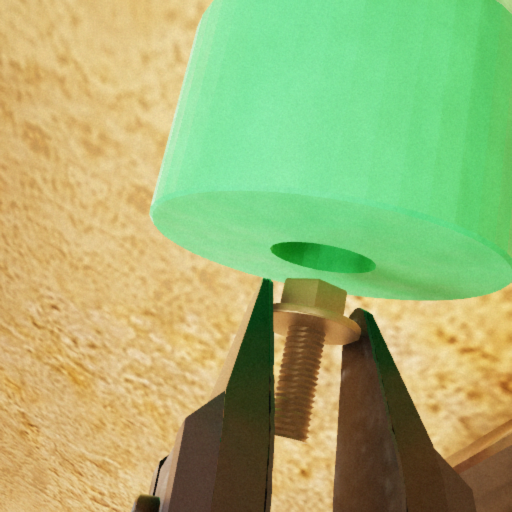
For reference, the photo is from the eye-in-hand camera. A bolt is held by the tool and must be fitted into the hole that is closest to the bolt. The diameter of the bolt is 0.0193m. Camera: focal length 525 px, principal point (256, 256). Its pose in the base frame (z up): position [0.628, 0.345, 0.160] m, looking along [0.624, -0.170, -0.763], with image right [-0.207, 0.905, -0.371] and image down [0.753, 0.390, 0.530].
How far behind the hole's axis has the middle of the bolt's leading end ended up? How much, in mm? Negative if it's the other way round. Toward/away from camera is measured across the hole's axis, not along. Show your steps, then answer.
Leading end at (314, 289), hole at (322, 258)
Gap along the axis ≈ 6.6 mm
Pushed straight in, it lands at (320, 256)
Its miss has a component of 2.1 px toward the viewer
Scale that way ≈ 1.25 px/mm
Offset = 2.1 / 1.25 = 1.7 mm
Answer: -1.7
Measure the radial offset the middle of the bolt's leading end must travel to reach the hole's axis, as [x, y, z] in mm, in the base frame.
[1.2, 0.5, -1.2]
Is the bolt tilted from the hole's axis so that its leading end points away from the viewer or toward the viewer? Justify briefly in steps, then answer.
If it were straight, the bolt would be seen about 79° from end-on
It's seen about 71° from end-on
Its back end leans 79 - 71 = 8° toward the viewer, so its leading end points away from the viewer
Answer: away
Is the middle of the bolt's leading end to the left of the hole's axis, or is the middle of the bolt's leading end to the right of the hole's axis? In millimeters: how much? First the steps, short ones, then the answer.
Leading end at (314, 289), hole at (322, 258)
Gap along the axis ≈ 6.6 mm
Pushed straight in, it lands at (320, 256)
Its miss has a component of 2.6 px to the left
Scale that way ≈ 5.19 px/mm
Offset = 2.6 / 5.19 = 0.5 mm
Answer: 0.5 mm left
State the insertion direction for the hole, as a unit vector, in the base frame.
[-0.62, -0.23, -0.75]
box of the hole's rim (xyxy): [269, 242, 376, 273]
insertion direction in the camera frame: [0.20, -0.95, 0.22]
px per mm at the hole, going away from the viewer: 1.2
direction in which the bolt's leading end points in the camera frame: [0.21, -0.90, 0.37]
